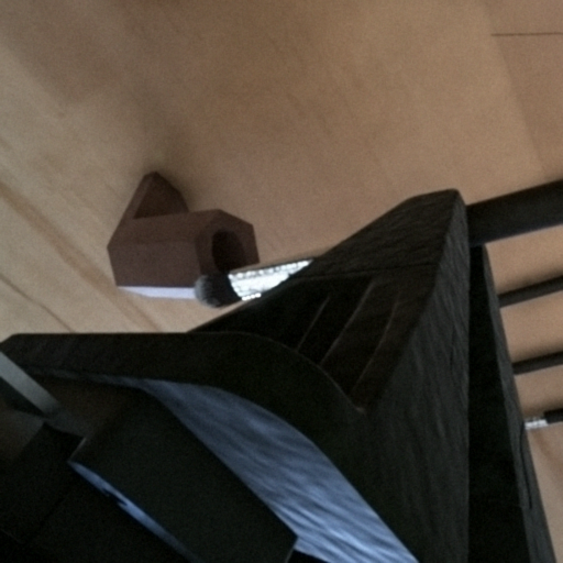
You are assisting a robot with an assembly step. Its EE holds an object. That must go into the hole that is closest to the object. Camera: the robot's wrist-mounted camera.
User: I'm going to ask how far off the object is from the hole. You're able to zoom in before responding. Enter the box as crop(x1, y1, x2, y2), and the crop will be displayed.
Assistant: crop(40, 180, 300, 440)
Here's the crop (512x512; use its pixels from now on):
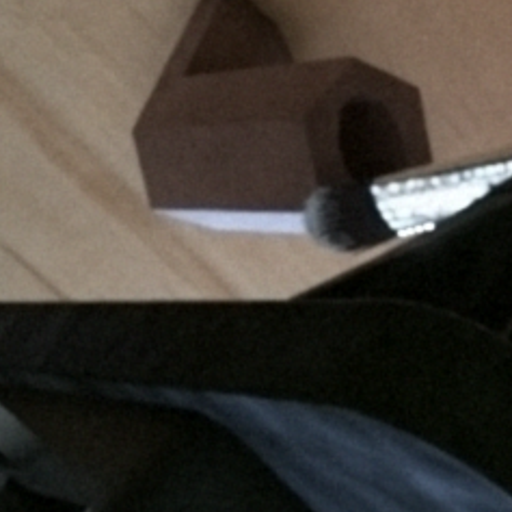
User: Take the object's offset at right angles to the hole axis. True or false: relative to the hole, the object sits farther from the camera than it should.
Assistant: False
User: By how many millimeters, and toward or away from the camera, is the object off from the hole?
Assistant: 14.8 mm toward the camera.
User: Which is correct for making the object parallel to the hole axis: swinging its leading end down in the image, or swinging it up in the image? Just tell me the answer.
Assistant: up
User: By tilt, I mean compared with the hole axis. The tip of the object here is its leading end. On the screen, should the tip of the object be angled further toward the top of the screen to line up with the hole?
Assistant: Yes
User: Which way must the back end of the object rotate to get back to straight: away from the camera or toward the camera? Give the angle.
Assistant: Toward the camera, 5.6°
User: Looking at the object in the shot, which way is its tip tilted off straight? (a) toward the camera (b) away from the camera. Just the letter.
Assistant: a
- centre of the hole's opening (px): [373, 147]
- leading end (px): [309, 230]
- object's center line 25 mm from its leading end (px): [453, 192]
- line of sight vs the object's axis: 44.8°
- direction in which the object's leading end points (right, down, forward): [-0.78, 0.20, 0.60]
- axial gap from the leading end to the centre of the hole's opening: 3.8 mm
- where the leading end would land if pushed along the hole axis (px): [292, 229]
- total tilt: 13.0°
